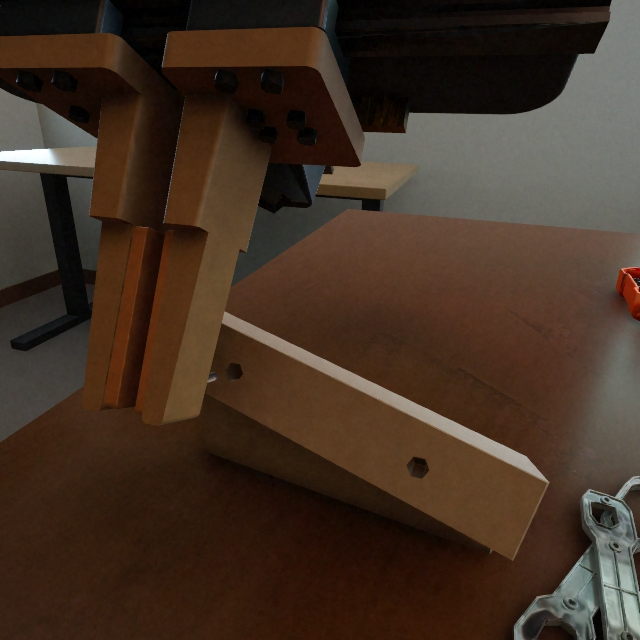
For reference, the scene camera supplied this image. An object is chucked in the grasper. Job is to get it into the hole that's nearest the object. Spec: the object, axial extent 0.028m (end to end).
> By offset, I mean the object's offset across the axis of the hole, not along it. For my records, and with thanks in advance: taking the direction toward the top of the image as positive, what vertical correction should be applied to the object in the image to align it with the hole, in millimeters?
+1 mm

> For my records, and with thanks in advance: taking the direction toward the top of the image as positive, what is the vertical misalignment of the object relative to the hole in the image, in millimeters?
-1 mm

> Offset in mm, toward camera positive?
2 mm

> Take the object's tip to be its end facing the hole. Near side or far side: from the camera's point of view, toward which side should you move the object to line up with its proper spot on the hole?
Far side
